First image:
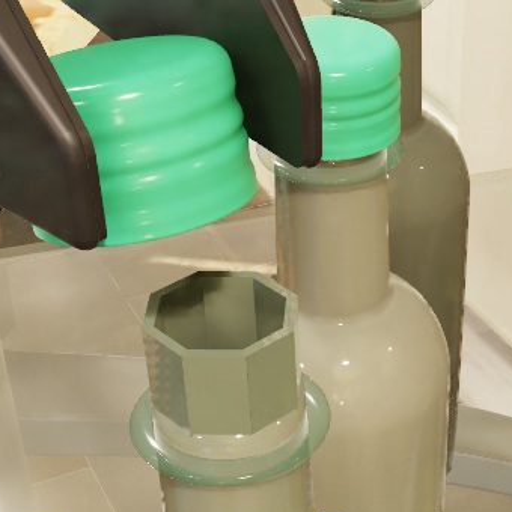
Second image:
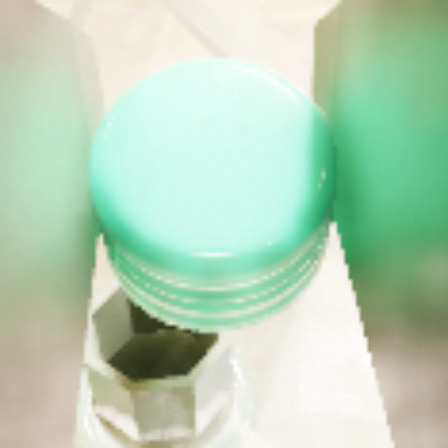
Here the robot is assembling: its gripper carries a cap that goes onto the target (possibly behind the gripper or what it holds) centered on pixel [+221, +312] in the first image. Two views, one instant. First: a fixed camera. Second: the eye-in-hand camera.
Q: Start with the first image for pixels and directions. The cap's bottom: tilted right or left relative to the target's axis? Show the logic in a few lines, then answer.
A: Bottom at (147, 206)
10 mm back along its center line: (125, 120)
If it were straight, that would be at (137, 126)
The difference has a component of 11.4 px left
At about 9.37 px/mm, that's 11.4 / 9.37 = 1.2 mm
Its tail end leans asin(1.2 / 10) = 7° that way, so its bottom points right
Answer: right
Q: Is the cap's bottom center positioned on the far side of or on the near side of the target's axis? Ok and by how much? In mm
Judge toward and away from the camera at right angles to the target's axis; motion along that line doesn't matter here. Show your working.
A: The first image: bottom at (147, 206), target at (221, 312)
The second image: bottom at (215, 227), target at (154, 326)
Let g be the gap along the axis, d the offset away from the first image's camera, and s the offset to the right in the first image
s ≈ -7.2 mm
In the first image it looks 12.5 mm out along the axis: 0.82 g + 0.57 d + 0.02 s = 12.5
In the second image it looks 10.2 mm out along the axis: 0.58 g - 0.66 d + 0.48 s = 10.2
Solving: g = 18.5 mm, d = -4.4 mm
Answer: 4.4 mm to the near side
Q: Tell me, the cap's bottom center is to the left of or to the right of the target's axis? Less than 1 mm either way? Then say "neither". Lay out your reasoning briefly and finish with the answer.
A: Bottom at (147, 206), target at (221, 312)
Gap along the axis ≈ 18.4 mm
Pushed straight on, it lands at (165, 337)
Its miss has a component of 58.6 px left
Scale that way ≈ 8.14 px/mm
Offset = 58.6 / 8.14 = 7.2 mm
Answer: left
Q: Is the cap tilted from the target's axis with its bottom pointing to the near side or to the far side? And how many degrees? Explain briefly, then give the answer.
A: If it were straight, the cap would be seen about 60° from end-on
It's seen about 73° from end-on
Its tail end leans 73 - 60 = 13° to the far side, so its bottom points to the near side
Answer: 13° to the near side
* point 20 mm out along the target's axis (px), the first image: (207, 170)
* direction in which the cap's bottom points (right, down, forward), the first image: [0.12, 0.86, 0.49]
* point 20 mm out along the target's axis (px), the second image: (140, 223)
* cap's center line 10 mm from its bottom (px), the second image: (213, 184)
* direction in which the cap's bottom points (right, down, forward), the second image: [0.06, 0.44, 0.90]
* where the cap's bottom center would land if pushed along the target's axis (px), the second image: (220, 321)
